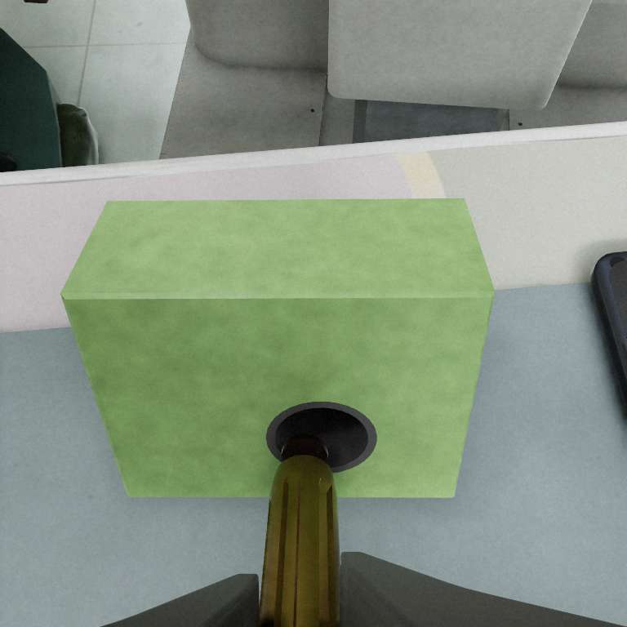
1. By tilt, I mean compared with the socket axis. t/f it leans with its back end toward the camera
true

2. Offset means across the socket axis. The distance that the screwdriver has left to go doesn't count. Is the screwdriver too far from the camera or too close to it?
Too far from the camera, by 2 mm.

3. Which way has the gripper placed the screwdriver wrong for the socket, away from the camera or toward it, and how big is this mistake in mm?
Away from the camera, 2 mm.

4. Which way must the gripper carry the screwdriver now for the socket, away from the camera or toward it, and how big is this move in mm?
Toward the camera, 2 mm.

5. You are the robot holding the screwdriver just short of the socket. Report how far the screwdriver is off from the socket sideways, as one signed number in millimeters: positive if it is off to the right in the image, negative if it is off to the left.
-3 mm

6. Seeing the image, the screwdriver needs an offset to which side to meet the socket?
The right

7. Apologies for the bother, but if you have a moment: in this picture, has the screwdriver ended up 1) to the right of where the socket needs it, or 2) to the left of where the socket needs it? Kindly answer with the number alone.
2
